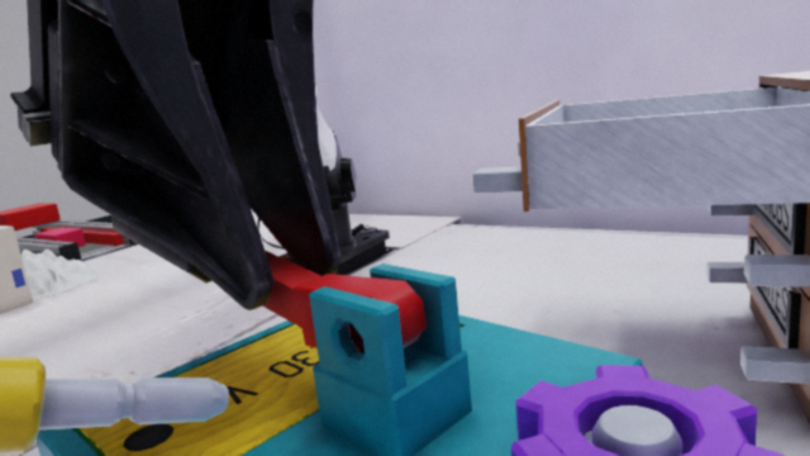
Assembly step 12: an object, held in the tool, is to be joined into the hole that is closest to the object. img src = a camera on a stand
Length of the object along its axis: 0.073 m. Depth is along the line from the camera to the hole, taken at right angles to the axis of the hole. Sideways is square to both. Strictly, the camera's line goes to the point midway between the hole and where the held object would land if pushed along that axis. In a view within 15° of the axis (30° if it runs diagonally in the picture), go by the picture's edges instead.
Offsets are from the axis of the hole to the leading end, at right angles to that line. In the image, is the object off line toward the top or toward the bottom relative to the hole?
Toward the top

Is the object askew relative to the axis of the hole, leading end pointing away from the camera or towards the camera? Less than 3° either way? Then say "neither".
neither

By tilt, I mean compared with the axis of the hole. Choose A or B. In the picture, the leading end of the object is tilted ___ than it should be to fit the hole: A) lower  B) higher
A

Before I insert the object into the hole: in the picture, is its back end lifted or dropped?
Lifted
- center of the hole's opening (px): x=347, y=343
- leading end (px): x=225, y=398
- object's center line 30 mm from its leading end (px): x=60, y=403
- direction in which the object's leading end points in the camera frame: [0.81, 0.14, 0.57]
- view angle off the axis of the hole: 57°
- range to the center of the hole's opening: 14.7 cm

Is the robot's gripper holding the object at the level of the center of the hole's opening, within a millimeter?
no
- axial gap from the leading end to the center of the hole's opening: 33.1 mm
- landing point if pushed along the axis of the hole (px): x=345, y=339
